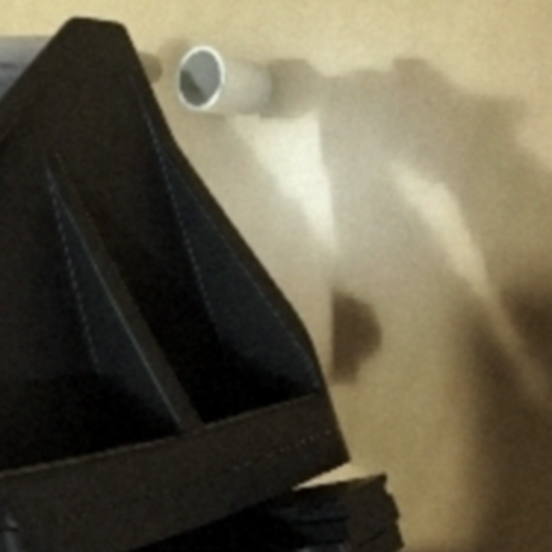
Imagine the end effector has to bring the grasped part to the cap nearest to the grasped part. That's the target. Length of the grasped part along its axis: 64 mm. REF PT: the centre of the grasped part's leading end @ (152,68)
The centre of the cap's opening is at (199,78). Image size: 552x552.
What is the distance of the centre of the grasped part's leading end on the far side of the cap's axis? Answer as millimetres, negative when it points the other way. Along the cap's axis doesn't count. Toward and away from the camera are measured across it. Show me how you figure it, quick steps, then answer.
Leading end at (152,68), cap at (199,78)
Gap along the axis ≈ 14.4 mm
Pushed straight in, it lands at (198,79)
Its miss has a component of 1.2 px further from the camera
Scale that way ≈ 3.16 px/mm
Offset = 1.2 / 3.16 = 0.4 mm
So: 0.4
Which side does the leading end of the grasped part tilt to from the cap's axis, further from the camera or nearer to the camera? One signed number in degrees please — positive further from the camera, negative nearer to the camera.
3
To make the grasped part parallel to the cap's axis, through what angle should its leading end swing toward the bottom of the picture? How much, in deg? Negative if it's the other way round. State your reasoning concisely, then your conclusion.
Leading end at (152,68)
30 mm back along its center line: (38,76)
If it were straight, that would be at (38,42)
The difference has a component of 33.2 px toward the bottom of the picture
At about 5.31 px/mm, that's 33.2 / 5.31 = 6.3 mm
Its tail end leans asin(6.3 / 30) = 12° that way, so its leading end points toward the top of the picture
So: 12
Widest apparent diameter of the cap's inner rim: 56 px
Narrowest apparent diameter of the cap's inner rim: 41 px
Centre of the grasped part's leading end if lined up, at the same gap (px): (154,67)
